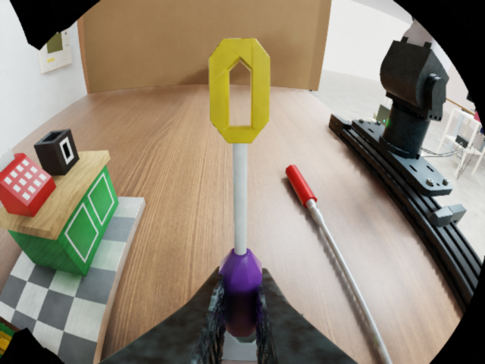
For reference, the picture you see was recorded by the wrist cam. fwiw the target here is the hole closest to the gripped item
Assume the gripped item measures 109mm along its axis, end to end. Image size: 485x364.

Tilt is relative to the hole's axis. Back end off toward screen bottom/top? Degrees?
Toward screen top, 15°
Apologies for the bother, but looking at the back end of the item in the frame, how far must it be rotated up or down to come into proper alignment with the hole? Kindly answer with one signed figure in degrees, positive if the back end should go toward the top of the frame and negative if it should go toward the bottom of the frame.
-15°
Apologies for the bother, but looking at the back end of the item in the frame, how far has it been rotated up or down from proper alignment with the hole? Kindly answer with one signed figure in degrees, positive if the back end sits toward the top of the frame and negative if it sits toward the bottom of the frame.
+15°
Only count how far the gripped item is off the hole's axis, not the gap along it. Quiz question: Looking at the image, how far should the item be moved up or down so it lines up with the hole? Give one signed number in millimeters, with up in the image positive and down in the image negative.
+7 mm
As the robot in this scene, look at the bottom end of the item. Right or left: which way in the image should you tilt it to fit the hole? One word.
left
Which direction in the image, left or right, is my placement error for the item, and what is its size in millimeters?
Left, 4 mm
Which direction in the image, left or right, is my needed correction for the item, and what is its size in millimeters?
Right, 4 mm
